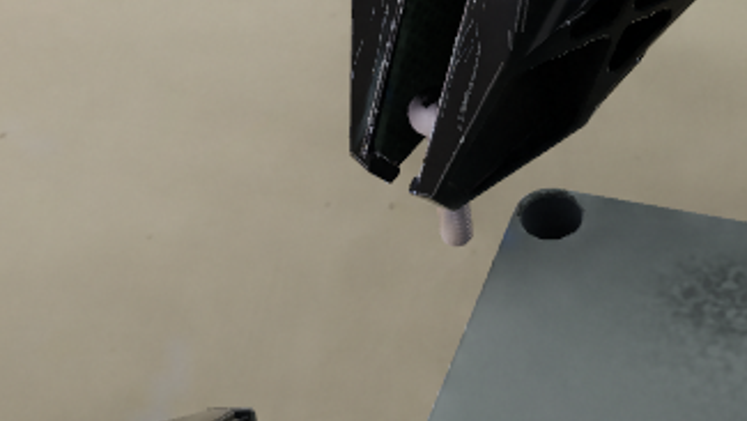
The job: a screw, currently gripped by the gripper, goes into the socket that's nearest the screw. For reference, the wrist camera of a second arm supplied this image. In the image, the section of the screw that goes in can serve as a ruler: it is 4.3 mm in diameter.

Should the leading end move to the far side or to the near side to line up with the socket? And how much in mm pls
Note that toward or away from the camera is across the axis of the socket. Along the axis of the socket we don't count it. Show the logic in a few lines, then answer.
Leading end at (457, 237), socket at (551, 215)
Gap along the axis ≈ 0.5 mm
Pushed straight in, it lands at (458, 240)
Its miss has a component of 15.1 px to the near side
Scale that way ≈ 5.71 px/mm
Offset = 15.1 / 5.71 = 2.6 mm
=> Far side, 2.6 mm
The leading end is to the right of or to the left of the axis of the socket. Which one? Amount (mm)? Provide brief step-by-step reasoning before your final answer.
Leading end at (457, 237), socket at (551, 215)
Gap along the axis ≈ 0.5 mm
Pushed straight in, it lands at (458, 240)
Its miss has a component of 95.7 px left
Scale that way ≈ 7.72 px/mm
Offset = 95.7 / 7.72 = 12.4 mm
=> Left, 12.4 mm
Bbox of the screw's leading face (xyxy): [441, 225, 474, 249]
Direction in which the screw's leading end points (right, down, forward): [0.04, 0.65, 0.76]
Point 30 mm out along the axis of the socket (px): (539, 37)
